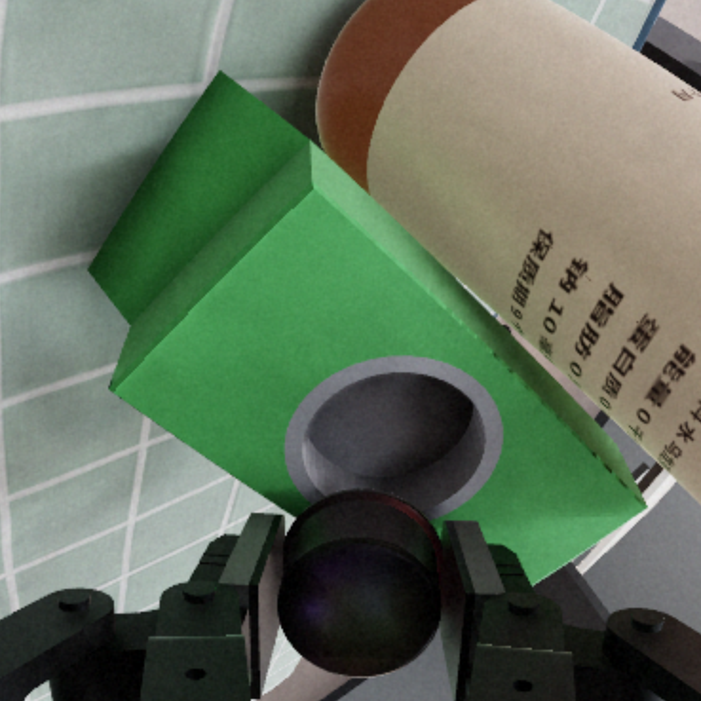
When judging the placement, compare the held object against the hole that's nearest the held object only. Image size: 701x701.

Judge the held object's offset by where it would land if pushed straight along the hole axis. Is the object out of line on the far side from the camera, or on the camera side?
On the far side from the camera, 23.4 mm.

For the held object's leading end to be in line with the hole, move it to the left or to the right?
right

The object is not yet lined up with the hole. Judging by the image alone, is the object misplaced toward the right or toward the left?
Toward the left

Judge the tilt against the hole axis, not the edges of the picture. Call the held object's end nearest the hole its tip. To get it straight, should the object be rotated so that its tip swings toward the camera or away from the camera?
Toward the camera

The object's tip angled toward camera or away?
away

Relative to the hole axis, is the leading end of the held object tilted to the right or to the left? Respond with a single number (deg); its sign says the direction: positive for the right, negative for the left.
+4

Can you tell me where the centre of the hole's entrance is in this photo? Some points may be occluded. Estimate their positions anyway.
(395, 449)

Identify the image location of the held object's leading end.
(362, 562)

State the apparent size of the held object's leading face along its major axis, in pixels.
162 px

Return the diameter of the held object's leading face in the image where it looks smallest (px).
142 px

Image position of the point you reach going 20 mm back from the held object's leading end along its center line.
(358, 613)

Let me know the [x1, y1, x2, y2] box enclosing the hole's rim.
[302, 372, 485, 515]

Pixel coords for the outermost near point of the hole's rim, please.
(387, 373)

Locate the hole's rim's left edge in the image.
(303, 461)

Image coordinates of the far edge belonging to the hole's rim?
(401, 515)

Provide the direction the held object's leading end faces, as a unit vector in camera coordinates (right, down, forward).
[0.04, -0.29, 0.96]

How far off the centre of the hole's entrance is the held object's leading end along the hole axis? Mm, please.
6.6 mm

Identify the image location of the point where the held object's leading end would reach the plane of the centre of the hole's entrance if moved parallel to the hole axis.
(360, 539)

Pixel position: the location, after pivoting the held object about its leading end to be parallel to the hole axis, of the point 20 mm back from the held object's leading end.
(370, 639)
